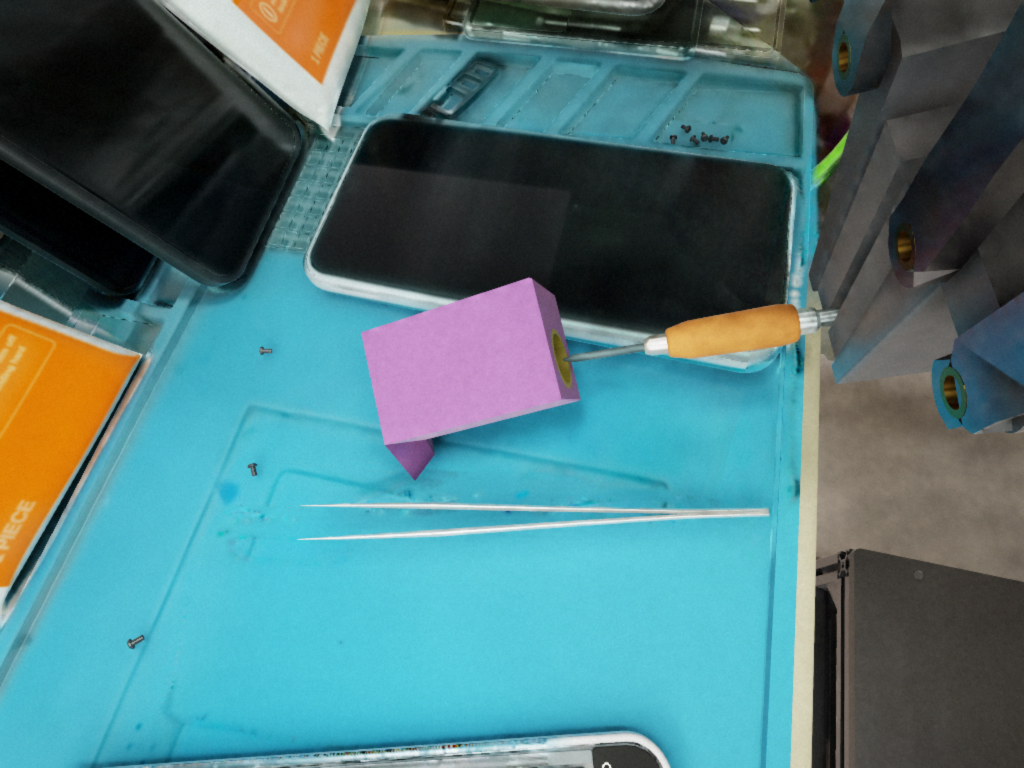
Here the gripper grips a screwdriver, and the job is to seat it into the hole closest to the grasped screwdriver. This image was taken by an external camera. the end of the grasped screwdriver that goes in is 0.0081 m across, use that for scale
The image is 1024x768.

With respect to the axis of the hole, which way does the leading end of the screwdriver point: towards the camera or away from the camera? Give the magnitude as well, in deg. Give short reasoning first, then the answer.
Leading end at (563, 360)
50 mm back along its center line: (779, 325)
If it were straight, that would be at (776, 301)
The difference has a component of 1.6 px away from the camera
At about 0.72 px/mm, that's 1.6 / 0.72 = 2.2 mm
Its back end leans asin(2.2 / 50) = 3° that way, so its leading end points towards the camera
So: 3° towards
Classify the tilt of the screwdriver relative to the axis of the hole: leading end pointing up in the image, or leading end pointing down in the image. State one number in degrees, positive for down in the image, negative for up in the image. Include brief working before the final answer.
Leading end at (563, 360)
50 mm back along its center line: (779, 325)
If it were straight, that would be at (776, 301)
The difference has a component of 24.4 px down in the image
At about 4.45 px/mm, that's 24.4 / 4.45 = 5.5 mm
Its back end leans asin(5.5 / 50) = 6° that way, so its leading end points up in the image
So: -6
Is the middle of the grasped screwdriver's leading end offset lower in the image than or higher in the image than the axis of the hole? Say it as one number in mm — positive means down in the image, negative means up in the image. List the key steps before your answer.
Leading end at (563, 360), hole at (561, 358)
Gap along the axis ≈ 0.3 mm
Pushed straight in, it lands at (562, 360)
Its miss has a component of 1.7 px down in the image
Scale that way ≈ 4.03 px/mm
Offset = 1.7 / 4.03 = 0.4 mm
So: 0.4
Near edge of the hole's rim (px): (556, 360)
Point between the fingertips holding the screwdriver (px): (880, 312)
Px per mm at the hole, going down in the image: 4.0
